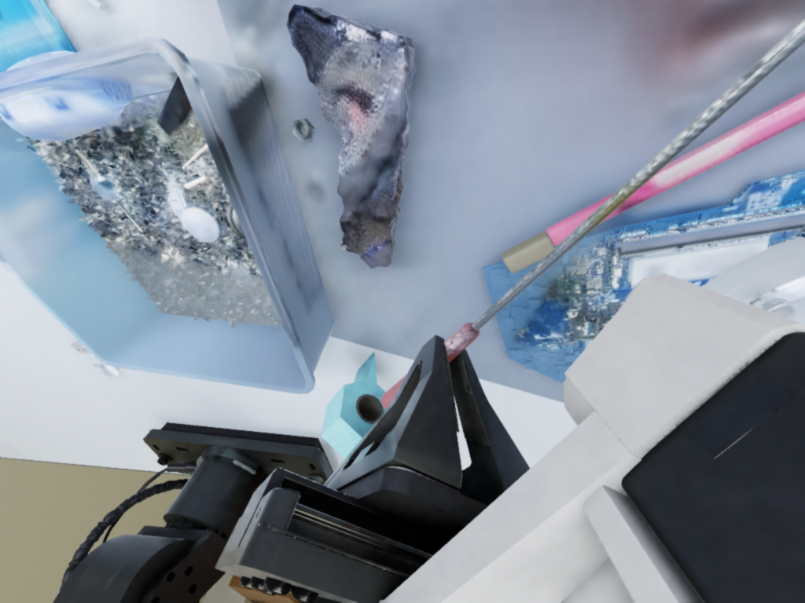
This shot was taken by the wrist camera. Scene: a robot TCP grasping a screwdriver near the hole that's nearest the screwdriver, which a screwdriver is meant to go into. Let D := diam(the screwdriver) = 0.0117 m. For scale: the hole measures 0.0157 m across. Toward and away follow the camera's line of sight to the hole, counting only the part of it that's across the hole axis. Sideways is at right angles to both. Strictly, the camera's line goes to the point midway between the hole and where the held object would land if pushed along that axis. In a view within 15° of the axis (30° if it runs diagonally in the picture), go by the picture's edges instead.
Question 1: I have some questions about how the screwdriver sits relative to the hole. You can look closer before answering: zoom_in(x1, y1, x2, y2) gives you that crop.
zoom_in(320, 360, 420, 460)
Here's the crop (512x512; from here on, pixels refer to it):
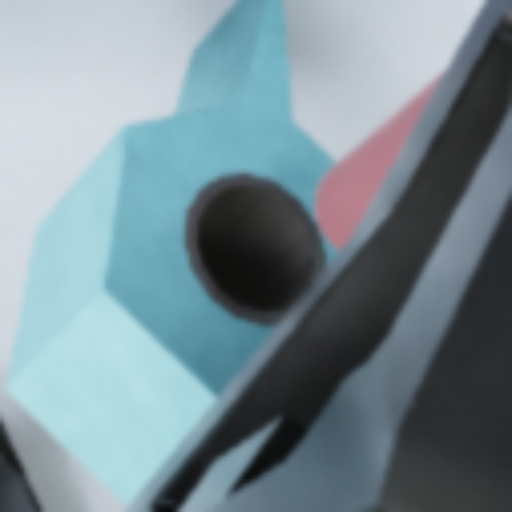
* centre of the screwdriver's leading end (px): (351, 218)
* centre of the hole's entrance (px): (256, 247)
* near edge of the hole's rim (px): (214, 285)
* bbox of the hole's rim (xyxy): [196, 185, 314, 312]
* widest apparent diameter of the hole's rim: 136 px
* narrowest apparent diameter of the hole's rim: 108 px
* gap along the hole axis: 9 mm
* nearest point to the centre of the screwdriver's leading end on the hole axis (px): (294, 211)
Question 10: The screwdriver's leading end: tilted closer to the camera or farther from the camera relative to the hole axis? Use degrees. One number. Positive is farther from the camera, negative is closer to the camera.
+6
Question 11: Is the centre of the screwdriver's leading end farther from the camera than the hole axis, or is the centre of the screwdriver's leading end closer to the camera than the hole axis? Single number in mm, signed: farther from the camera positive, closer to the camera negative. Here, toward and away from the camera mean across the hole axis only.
+6
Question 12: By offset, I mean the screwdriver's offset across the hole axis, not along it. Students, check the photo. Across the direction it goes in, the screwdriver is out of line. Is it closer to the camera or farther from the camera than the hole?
Farther
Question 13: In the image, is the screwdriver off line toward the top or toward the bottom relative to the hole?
Toward the bottom
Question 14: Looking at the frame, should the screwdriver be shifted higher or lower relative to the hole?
Higher
